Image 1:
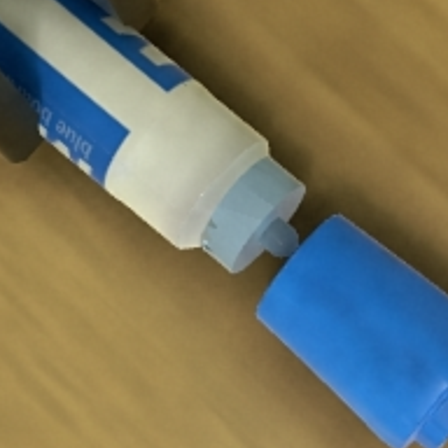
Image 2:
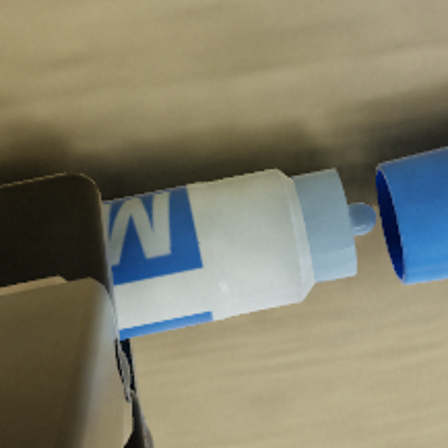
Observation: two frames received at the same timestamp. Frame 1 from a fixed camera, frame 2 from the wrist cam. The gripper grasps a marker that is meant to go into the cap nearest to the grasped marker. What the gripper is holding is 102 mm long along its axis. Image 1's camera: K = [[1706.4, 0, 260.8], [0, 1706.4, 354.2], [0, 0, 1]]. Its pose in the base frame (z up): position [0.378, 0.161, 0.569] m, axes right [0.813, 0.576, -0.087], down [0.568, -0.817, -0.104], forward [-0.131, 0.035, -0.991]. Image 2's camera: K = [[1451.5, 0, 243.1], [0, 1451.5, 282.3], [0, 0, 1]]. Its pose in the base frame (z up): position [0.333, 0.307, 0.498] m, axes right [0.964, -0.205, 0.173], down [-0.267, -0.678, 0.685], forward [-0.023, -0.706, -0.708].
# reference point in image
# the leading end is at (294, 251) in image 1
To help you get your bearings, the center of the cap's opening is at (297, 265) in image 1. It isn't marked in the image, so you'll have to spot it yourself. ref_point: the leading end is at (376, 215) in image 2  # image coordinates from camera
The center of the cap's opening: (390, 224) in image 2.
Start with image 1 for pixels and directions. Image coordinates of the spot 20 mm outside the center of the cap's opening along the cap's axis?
(172, 160)

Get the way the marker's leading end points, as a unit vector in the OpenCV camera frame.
[0.75, 0.64, -0.14]

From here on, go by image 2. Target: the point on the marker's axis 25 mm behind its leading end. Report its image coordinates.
(180, 254)

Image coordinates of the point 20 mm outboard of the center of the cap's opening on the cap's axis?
(234, 257)

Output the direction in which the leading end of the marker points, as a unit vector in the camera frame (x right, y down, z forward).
[0.98, -0.20, 0.04]

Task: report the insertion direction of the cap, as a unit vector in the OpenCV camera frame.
[0.98, -0.20, 0.04]

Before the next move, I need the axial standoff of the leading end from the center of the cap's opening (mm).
2 mm

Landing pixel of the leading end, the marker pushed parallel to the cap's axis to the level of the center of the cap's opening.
(387, 212)

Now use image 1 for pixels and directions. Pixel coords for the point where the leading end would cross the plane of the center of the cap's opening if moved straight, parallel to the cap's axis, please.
(304, 259)

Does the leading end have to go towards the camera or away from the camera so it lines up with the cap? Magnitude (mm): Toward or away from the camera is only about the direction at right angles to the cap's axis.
towards, 1 mm

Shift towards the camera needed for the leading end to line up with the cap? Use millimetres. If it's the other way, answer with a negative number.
+1

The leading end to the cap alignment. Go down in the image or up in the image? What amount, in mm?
down, 1 mm

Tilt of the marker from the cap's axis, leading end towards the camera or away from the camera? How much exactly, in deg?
0 degrees
